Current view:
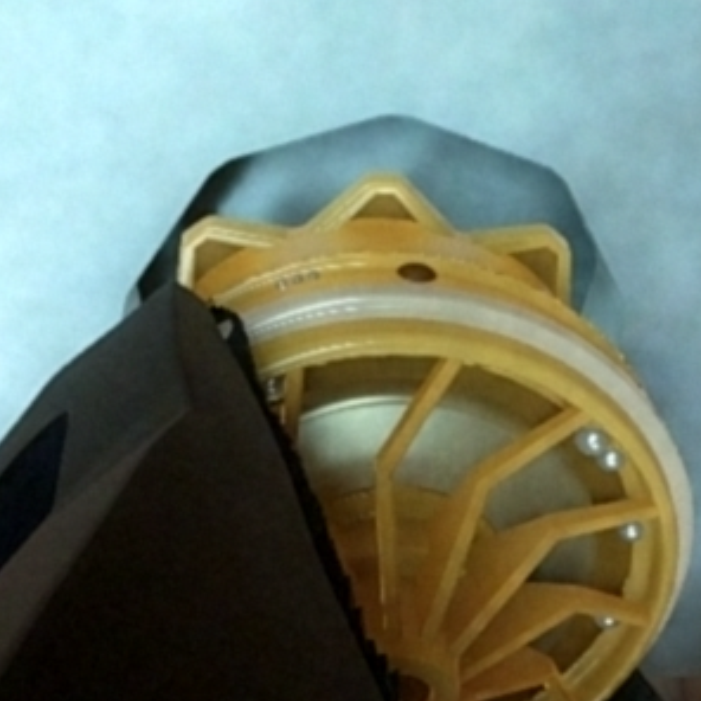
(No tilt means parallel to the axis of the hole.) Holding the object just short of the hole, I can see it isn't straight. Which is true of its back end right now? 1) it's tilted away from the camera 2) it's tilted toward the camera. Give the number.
1

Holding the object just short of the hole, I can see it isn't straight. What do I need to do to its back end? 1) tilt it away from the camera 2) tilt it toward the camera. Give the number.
2

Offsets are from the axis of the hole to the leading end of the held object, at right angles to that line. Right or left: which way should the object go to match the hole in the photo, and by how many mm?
Right, 2.2 mm

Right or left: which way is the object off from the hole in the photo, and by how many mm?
Left, 2.2 mm

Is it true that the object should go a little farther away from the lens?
No

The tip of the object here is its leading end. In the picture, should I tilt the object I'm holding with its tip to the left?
Yes

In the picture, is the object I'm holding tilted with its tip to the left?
No

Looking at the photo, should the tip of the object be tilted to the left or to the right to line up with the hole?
To the left.
